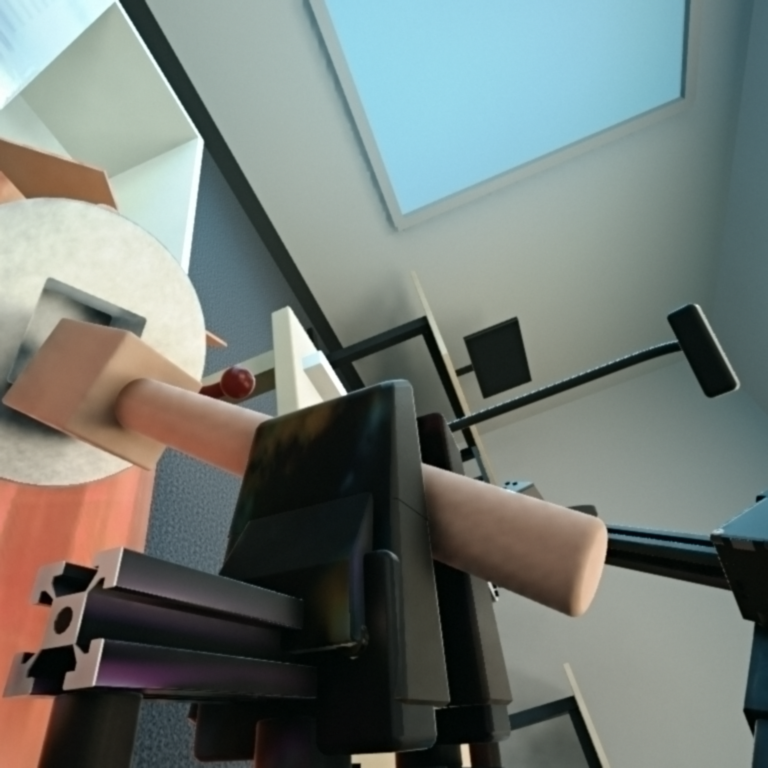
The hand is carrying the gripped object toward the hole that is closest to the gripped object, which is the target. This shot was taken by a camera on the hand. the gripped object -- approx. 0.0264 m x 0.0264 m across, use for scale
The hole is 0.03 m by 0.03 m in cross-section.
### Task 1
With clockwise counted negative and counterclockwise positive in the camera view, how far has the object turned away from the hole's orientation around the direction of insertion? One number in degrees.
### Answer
-13°
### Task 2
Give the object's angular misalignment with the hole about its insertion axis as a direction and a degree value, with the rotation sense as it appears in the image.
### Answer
clockwise 13 deg
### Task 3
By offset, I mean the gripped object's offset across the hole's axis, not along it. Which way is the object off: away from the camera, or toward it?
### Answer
toward
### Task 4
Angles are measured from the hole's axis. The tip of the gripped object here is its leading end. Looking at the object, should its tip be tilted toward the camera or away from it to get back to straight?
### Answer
away
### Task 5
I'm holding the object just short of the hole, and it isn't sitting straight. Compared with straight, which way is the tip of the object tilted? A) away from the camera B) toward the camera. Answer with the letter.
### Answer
B
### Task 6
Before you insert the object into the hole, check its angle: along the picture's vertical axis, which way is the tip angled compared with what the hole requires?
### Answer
Up
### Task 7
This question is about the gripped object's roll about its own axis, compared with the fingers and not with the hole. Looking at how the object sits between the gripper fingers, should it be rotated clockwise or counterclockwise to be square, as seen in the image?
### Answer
Counterclockwise
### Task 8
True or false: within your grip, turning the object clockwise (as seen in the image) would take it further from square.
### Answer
True
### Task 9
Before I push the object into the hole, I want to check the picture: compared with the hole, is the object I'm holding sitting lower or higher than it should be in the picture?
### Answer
lower
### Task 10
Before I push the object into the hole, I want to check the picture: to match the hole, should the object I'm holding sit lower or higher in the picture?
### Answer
higher
